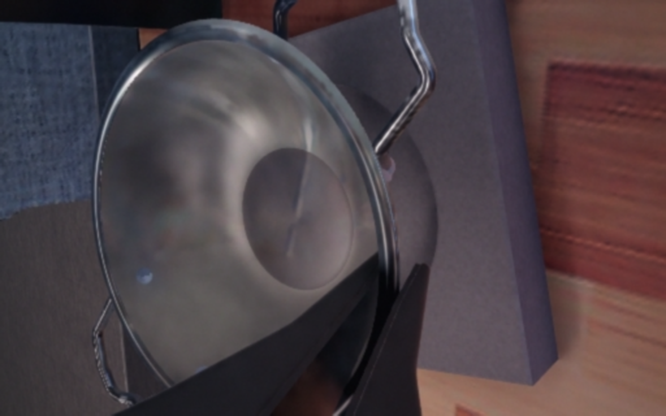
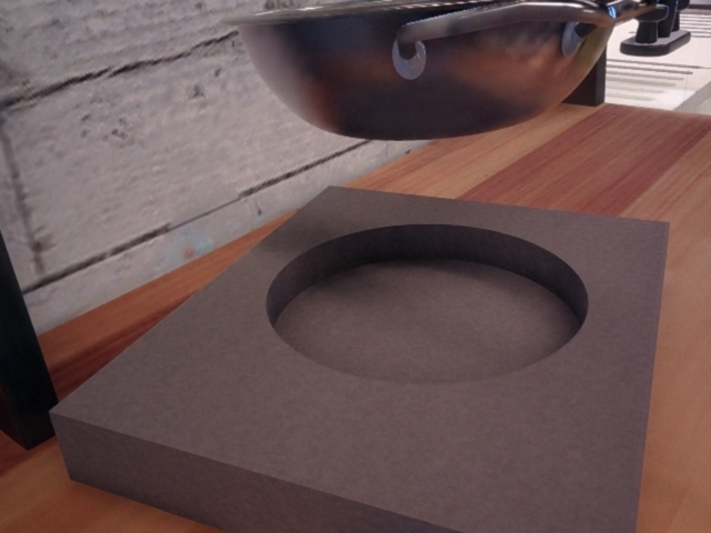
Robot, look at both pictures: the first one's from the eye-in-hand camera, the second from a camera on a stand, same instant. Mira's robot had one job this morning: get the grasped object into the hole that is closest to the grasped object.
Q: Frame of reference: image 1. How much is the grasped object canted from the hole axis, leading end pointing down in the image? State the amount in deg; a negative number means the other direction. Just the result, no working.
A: 3

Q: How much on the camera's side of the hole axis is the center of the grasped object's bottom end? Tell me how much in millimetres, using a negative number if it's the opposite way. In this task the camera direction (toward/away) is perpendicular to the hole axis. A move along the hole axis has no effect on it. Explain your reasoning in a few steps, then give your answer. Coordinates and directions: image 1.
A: Image 1: leading end at (295, 218), hole at (333, 205)
Image 2: leading end at (429, 123), hole at (423, 288)
Let g be the gap along the axis, d the offset away from image 1's camera, and s the offset downward in image 1
s ≈ -0.3 mm
In image 1 it looks 10.6 mm out along the axis: 0.69 g + 0.72 d = 10.6
In image 2 it looks 41.6 mm out along the axis: 0.87 g - 0.48 d - 0.06 s = 41.6
Solving: g = 36.6 mm, d = -20.3 mm
Final answer: 20.3

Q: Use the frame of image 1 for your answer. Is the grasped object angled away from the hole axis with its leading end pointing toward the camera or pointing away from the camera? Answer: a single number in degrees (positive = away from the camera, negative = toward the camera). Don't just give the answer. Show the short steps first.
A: If it were straight, the grasped object would be seen about 47° from end-on
It's seen about 42° from end-on
Its back end leans 47 - 42 = 5° toward the camera, so its leading end points away from the camera
Final answer: 5

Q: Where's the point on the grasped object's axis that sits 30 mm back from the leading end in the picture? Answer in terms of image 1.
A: (211, 241)

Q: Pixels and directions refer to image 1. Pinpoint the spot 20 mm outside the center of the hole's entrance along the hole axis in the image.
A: (291, 220)

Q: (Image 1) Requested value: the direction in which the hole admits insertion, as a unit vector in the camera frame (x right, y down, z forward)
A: [0.65, -0.24, 0.72]

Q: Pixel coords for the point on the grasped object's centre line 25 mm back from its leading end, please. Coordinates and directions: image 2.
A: (424, 18)

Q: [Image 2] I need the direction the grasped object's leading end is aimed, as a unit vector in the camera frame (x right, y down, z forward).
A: [0.09, 0.93, 0.36]

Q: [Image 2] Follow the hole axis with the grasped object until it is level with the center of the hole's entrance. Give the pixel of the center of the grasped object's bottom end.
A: (430, 252)

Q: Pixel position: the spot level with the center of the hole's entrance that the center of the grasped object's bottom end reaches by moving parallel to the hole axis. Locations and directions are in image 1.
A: (377, 187)

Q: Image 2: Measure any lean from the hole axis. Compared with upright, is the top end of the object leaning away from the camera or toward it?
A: away

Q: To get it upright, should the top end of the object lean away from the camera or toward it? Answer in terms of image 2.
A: toward
